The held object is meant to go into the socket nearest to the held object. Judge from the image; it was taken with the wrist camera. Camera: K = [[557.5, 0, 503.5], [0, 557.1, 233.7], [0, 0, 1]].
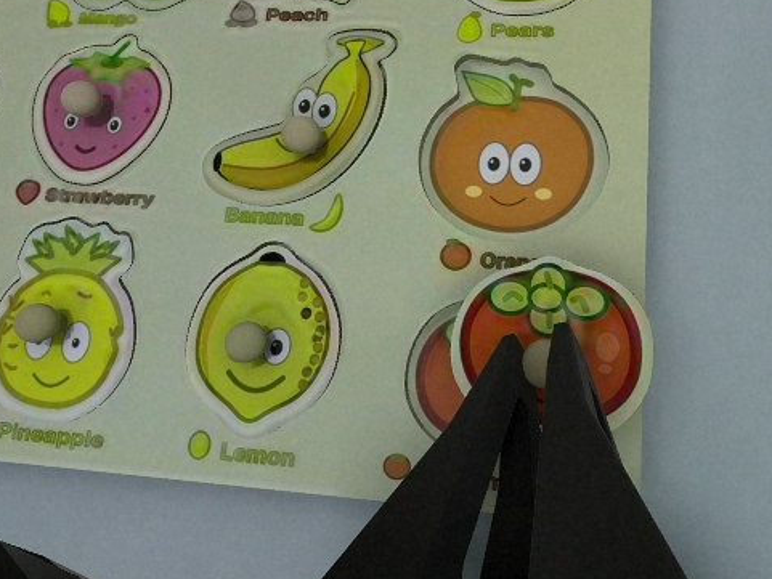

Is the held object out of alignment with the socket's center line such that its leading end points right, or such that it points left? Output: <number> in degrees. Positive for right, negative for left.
+11
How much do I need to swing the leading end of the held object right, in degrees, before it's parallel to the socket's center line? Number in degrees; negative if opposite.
-11
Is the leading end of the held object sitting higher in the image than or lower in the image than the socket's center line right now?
higher
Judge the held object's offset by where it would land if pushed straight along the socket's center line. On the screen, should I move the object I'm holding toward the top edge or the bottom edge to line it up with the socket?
bottom
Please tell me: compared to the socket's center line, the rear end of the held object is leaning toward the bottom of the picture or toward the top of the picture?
down
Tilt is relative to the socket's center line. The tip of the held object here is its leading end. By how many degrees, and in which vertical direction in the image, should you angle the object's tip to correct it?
6° down
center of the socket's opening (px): [497, 377]
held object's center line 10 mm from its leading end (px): [540, 351]
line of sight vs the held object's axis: 14 degrees
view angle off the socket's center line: 8 degrees
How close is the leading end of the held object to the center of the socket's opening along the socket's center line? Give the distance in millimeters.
Unclear from nearly end-on: roughly 11 to 28 mm. A look from the side would settle it.
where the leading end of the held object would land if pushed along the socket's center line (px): [550, 346]
